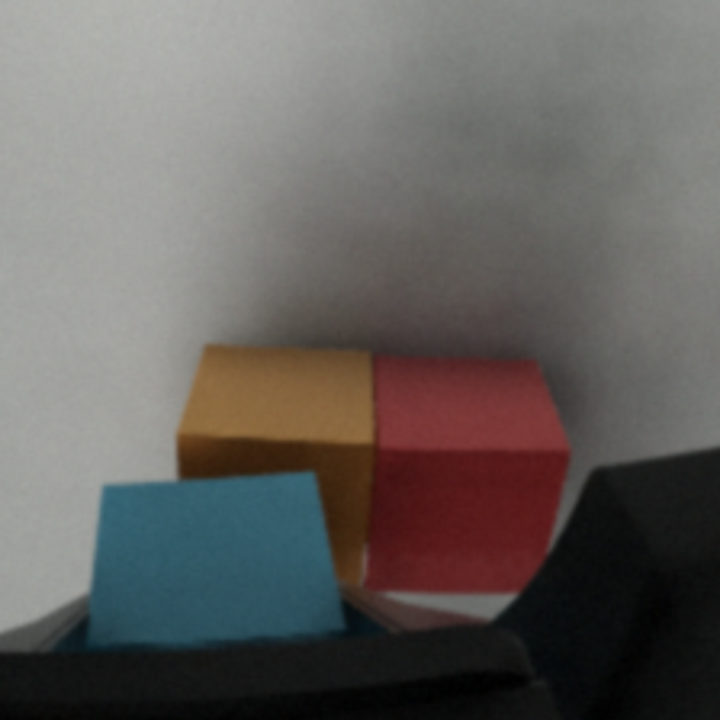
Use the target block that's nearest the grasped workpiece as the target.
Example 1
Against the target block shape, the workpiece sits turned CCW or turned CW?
CCW

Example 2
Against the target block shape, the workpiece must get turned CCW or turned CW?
CW

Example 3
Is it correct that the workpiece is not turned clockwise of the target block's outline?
Yes

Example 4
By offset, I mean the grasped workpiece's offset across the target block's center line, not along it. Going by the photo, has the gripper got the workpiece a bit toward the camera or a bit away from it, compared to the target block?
A bit away from the camera, 1.5 mm.

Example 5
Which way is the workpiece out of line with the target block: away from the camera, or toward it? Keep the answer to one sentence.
It is out of line away from the camera.

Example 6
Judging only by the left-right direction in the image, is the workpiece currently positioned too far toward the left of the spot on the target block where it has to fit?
Yes

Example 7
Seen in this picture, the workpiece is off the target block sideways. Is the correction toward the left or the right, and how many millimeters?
Toward the right, 10.4 mm

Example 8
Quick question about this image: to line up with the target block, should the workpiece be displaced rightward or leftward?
It should be displaced rightward.

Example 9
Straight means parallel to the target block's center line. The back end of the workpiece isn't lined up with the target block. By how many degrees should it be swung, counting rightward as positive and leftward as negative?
-10°

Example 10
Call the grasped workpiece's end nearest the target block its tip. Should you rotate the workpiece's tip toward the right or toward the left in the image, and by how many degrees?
Toward the right, 10°
